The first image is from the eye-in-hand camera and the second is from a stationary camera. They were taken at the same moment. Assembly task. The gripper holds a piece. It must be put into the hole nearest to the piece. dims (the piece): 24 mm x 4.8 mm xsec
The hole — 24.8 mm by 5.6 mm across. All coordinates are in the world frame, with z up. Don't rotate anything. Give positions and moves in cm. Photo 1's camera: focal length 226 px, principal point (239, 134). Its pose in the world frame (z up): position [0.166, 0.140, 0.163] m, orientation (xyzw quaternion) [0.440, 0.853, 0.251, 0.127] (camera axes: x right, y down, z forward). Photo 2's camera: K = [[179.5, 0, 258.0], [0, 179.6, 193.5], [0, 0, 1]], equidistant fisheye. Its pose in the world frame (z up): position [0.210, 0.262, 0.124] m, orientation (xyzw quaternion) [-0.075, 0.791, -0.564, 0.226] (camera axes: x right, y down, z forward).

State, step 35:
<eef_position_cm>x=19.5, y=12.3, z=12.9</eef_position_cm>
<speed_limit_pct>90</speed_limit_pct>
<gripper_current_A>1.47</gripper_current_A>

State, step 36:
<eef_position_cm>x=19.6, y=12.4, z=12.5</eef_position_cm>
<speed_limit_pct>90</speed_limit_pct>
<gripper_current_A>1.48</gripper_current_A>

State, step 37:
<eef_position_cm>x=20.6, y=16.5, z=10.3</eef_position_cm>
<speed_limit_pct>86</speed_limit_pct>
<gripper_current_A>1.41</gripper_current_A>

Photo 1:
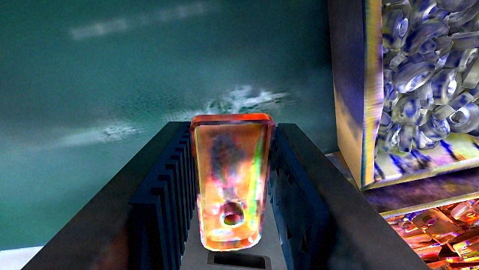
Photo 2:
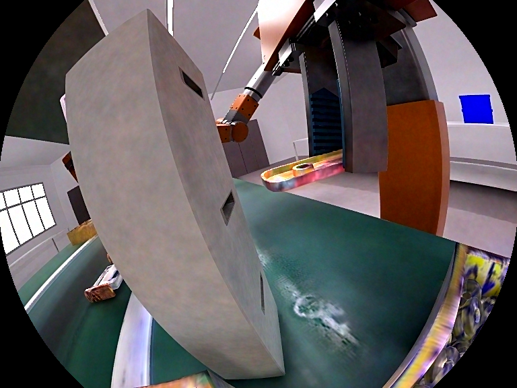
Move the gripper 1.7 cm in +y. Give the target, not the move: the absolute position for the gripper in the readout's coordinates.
x=20.6, y=18.2, z=10.3
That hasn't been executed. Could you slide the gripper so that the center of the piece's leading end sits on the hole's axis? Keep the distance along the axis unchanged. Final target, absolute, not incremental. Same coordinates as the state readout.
x=20.3, y=17.2, z=10.0
